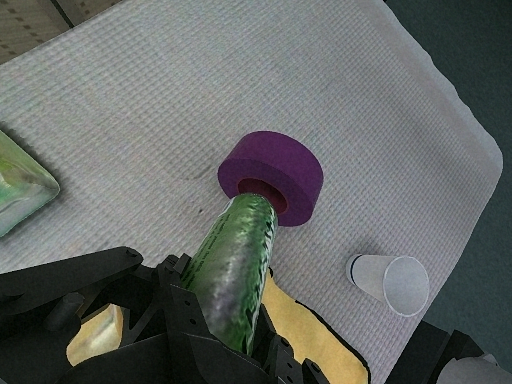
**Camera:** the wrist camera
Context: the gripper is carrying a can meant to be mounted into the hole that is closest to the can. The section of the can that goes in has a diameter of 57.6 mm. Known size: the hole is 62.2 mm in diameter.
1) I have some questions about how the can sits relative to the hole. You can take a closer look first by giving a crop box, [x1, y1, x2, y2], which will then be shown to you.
[100, 80, 340, 320]
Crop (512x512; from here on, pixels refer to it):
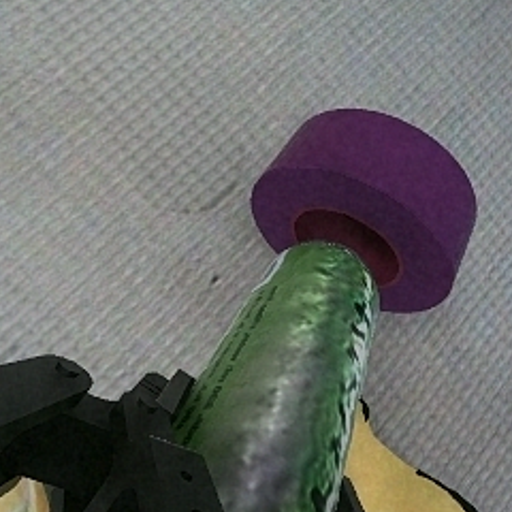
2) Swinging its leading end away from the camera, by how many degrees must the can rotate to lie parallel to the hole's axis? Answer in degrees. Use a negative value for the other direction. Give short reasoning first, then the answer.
If it were straight, the can would be seen about 65° from end-on
It's seen about 38° from end-on
Its back end leans 65 - 38 = 27° closer to the camera, so its leading end points farther from the camera
=> -27
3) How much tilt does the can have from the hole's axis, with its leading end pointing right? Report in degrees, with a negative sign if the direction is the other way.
-4
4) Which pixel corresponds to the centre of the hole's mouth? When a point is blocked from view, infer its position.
[344, 250]
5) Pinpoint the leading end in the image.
[324, 284]
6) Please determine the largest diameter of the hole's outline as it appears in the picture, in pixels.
115
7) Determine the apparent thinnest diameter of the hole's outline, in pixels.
59
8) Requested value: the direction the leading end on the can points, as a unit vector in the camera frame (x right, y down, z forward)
[0.22, -0.48, 0.85]
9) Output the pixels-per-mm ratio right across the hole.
1.8
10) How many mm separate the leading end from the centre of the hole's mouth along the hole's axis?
26.0 mm
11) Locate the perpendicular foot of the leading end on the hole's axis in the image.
[323, 288]
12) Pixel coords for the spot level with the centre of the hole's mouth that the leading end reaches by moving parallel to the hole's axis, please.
[346, 245]
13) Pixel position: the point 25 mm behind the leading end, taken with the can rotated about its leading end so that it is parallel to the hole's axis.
[301, 326]
